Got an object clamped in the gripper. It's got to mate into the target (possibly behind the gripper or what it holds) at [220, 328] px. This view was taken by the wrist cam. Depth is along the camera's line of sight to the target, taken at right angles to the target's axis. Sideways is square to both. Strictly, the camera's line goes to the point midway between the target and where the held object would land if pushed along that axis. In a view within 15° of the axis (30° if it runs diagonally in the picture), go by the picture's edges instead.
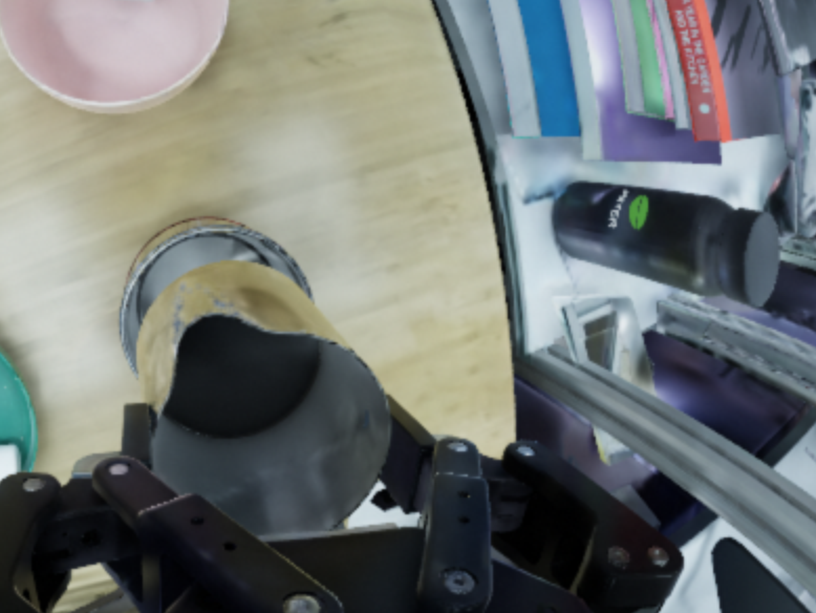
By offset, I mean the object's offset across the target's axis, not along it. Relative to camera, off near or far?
Near
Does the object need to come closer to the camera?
No.
